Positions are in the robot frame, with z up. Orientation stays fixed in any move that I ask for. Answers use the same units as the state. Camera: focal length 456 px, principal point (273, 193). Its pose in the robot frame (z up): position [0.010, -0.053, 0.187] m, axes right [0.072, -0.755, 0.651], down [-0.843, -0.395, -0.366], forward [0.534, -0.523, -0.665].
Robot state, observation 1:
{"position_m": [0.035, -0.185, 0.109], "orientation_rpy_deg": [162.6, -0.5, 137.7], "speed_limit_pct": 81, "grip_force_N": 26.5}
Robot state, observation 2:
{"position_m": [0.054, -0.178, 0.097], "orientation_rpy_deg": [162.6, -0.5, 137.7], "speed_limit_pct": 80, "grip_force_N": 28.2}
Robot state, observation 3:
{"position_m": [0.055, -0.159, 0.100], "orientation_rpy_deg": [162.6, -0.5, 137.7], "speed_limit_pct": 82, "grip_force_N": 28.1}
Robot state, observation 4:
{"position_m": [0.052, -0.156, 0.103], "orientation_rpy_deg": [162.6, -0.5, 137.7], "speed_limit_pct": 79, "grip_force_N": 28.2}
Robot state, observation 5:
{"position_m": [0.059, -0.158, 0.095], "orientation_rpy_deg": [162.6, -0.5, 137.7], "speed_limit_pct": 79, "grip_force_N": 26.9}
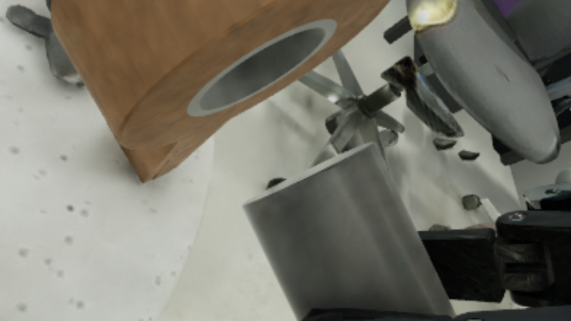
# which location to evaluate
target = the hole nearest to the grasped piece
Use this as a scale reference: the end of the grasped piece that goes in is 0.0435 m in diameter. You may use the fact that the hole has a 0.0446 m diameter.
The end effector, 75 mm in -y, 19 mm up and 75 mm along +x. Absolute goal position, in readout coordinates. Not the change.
[0.134, -0.233, 0.114]
